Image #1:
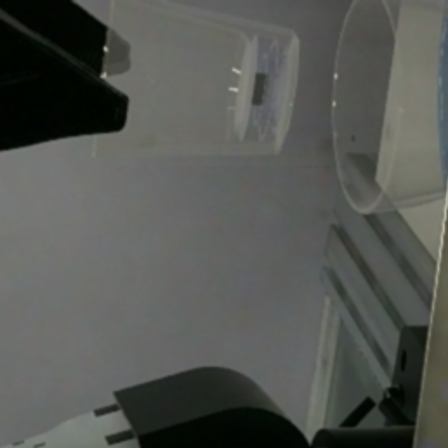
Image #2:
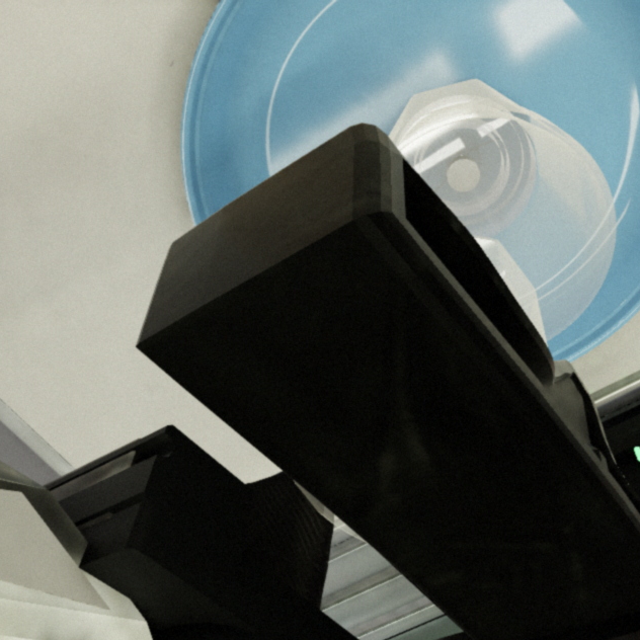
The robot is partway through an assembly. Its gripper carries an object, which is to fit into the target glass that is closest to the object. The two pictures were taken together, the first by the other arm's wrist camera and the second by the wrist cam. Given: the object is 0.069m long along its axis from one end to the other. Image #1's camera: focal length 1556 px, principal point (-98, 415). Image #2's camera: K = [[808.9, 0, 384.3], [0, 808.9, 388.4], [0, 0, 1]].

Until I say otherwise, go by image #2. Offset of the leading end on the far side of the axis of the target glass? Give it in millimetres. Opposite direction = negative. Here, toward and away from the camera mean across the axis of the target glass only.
3.4
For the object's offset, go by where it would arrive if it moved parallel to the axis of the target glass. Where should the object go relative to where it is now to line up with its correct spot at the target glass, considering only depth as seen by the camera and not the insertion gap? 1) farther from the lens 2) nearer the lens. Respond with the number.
2
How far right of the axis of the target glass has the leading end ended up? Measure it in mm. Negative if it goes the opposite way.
-11.4
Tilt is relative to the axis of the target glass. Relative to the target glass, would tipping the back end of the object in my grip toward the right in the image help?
Yes
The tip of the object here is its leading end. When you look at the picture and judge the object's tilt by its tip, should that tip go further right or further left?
The tip should go further left.
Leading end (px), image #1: (287, 92)
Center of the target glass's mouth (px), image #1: (364, 102)
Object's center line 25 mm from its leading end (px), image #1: (219, 85)
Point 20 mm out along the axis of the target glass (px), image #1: (309, 103)
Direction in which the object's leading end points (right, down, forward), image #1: [0.99, 0.12, -0.09]
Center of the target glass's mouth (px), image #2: (481, 247)
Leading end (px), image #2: (452, 303)
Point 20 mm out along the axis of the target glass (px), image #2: (488, 275)
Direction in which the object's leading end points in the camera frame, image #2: [0.17, -0.55, 0.81]
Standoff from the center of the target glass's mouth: 25.5 mm
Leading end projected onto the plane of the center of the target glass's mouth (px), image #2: (447, 265)
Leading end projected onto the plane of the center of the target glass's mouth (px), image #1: (355, 89)
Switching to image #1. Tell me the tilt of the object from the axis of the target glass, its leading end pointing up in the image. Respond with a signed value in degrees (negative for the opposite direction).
-7
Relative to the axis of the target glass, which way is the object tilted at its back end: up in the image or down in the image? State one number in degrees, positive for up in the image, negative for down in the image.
7
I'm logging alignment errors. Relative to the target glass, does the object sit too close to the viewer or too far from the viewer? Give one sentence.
It sits too far from the viewer.
